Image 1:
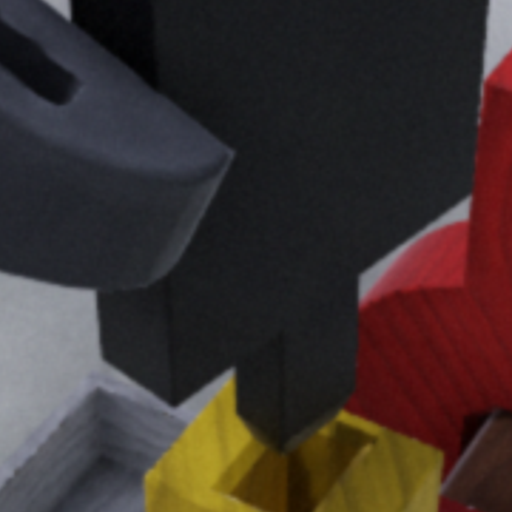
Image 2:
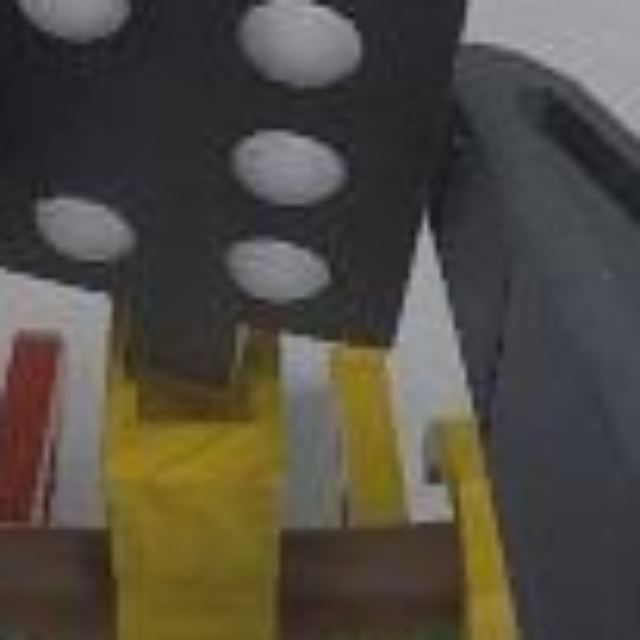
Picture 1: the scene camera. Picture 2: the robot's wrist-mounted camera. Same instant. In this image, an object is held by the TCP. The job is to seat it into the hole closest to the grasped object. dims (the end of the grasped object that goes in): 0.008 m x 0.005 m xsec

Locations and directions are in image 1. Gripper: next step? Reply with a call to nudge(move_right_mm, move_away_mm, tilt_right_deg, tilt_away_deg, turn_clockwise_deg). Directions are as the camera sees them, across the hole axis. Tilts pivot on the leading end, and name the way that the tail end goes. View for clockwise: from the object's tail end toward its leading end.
nudge(0.1, -0.5, 1, 1, -14)
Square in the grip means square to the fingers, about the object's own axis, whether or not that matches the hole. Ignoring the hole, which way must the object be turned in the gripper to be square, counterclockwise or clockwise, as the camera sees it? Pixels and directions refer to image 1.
It must be turned counterclockwise in the gripper.
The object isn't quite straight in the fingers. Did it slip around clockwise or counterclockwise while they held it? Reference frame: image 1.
It slipped around clockwise, 15 degrees.
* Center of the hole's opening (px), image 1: (295, 463)
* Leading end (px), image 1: (295, 428)
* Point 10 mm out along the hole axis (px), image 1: (299, 363)
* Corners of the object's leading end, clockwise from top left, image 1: (242, 439), (308, 390), (347, 416), (282, 467)
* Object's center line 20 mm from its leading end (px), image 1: (296, 216)
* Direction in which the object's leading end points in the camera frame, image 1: [-0.01, 0.74, 0.67]
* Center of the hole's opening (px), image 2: (194, 382)
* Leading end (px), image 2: (188, 368)
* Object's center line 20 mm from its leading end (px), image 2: (192, 238)
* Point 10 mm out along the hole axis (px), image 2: (192, 323)
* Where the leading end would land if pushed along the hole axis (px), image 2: (189, 385)
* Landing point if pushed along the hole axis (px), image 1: (294, 458)
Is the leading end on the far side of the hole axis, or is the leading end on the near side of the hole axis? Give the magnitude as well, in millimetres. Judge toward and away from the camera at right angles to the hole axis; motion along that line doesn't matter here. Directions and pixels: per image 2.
0.3 mm to the near side
